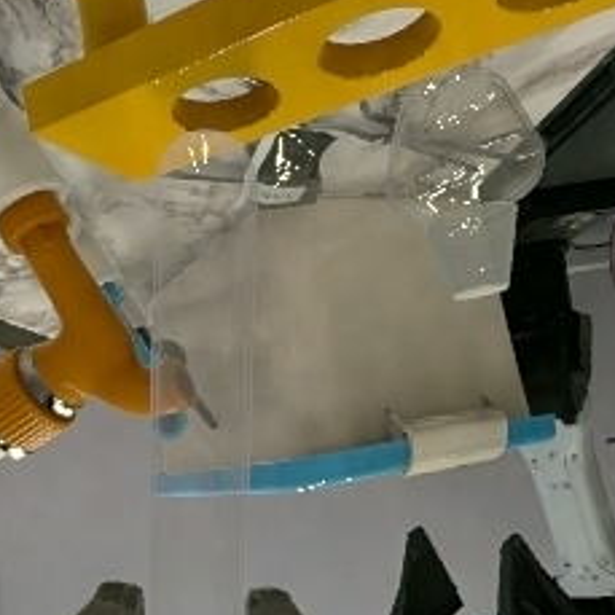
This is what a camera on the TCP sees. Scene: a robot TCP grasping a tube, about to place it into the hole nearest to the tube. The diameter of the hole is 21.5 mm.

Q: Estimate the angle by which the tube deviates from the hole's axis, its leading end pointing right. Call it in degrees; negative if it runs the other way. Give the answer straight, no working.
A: 11
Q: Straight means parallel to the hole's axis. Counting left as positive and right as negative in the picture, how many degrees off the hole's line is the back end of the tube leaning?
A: 11°
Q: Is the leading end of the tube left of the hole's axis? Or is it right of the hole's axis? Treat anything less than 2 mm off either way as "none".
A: left
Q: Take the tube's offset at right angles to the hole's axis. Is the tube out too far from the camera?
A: No
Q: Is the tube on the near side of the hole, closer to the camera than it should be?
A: Yes
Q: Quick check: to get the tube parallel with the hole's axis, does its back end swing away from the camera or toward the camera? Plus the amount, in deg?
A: 0°
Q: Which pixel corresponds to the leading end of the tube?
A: [208, 134]
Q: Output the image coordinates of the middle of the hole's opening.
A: [226, 107]
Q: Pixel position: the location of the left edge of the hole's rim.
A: [171, 117]
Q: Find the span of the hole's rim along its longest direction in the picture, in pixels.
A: 110
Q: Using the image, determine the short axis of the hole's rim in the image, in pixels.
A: 51
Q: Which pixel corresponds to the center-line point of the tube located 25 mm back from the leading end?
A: [204, 265]
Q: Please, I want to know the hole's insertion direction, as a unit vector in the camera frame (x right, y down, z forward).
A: [-0.16, -0.99, -0.03]
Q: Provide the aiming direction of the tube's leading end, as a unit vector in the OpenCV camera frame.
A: [0.03, -1.00, -0.03]
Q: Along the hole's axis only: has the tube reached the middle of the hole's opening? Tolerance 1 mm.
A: no
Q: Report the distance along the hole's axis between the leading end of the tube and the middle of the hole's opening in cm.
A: 0.77 cm
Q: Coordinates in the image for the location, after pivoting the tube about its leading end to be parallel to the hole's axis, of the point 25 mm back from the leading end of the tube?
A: [229, 263]
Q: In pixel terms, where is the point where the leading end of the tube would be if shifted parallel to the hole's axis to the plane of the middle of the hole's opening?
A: [201, 94]
